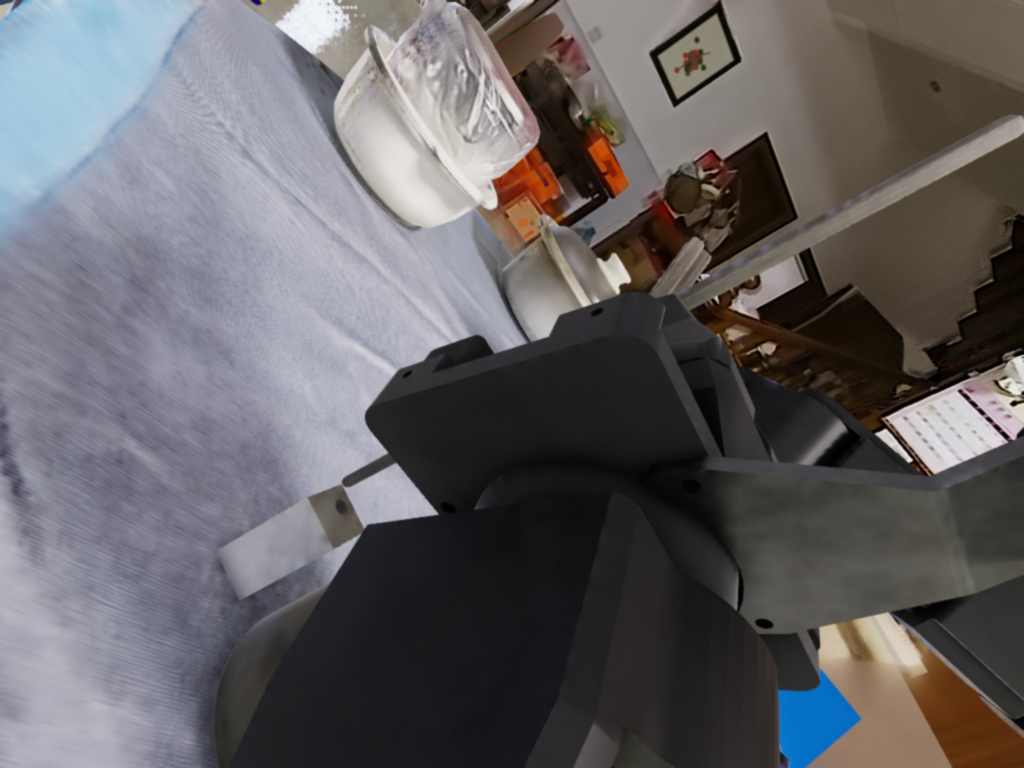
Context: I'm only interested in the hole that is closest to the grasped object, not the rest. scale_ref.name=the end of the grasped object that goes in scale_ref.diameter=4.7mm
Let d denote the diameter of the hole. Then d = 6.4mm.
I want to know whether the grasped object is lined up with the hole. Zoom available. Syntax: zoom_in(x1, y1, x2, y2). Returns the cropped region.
zoom_in(300, 410, 430, 540)
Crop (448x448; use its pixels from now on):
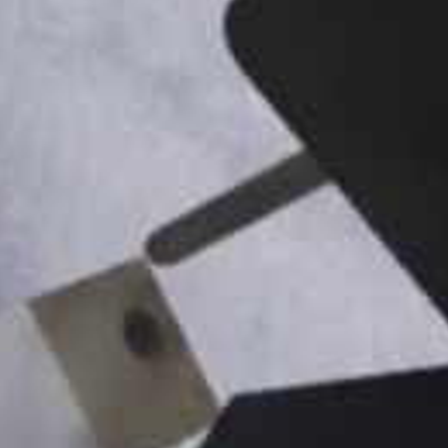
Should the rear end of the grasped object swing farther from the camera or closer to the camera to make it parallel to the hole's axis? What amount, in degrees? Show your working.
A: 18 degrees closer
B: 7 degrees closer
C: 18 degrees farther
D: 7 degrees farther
Leading end at [152, 253]
20 mm back along its center line: [303, 172]
If it were straight, that would be at [290, 173]
The difference has a component of 13.0 px farther from the camera
At about 5.05 px/mm, that's 13.0 / 5.05 = 2.6 mm
Its rear end leans asin(2.6 / 20) = 7° that way, so its leading end points closer to the camera
Final answer: B
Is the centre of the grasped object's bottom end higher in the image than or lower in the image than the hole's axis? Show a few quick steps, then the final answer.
Leading end at [152, 253], hole at [143, 335]
Gap along the axis ≈ 7.3 mm
Pushed straight in, it lands at [104, 281]
Its miss has a component of 66.4 px up in the image
Scale that way ≈ 9.01 px/mm
Offset = 66.4 / 9.01 = 7.4 mm
Final answer: higher
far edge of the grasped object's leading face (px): [161, 248]
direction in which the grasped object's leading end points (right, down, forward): [-0.87, 0.47, 0.18]
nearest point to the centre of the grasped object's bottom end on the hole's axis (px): [192, 308]
